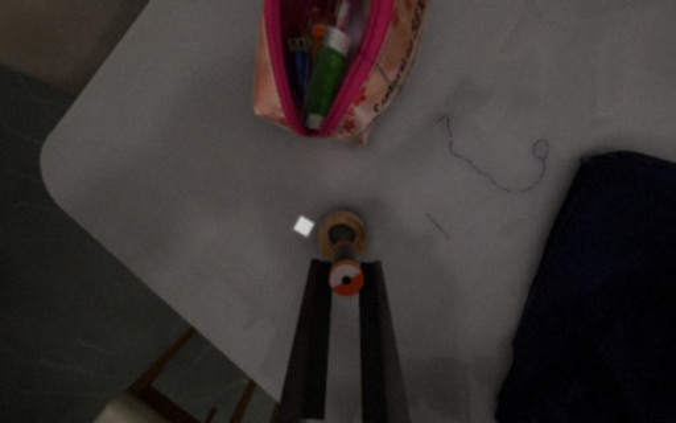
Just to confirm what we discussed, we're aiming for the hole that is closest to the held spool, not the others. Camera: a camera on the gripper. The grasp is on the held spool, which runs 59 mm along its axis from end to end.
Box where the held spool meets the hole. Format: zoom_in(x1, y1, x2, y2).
zoom_in(280, 180, 420, 320)
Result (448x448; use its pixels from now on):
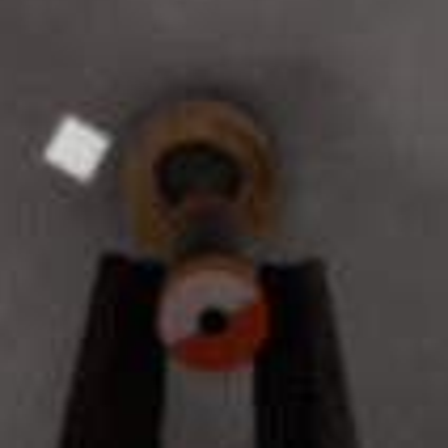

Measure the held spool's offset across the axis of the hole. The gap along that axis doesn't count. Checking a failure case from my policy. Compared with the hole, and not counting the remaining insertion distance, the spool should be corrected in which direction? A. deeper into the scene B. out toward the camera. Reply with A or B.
B

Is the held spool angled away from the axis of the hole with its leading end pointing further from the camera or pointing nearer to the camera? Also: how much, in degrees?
Further, 6°

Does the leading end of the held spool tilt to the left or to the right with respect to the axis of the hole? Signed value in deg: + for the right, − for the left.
-1

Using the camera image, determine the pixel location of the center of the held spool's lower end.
(206, 229)

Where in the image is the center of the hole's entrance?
(197, 189)

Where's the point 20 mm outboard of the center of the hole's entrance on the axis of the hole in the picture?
(195, 212)

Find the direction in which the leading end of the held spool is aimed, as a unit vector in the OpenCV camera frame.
[0.01, -0.07, 1.00]

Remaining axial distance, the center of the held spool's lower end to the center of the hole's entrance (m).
Hard to tell at this size: roughly 0.0150 to 0.0360 m. A closer look would help.

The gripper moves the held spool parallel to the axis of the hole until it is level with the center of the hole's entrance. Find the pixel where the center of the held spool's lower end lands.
(206, 196)
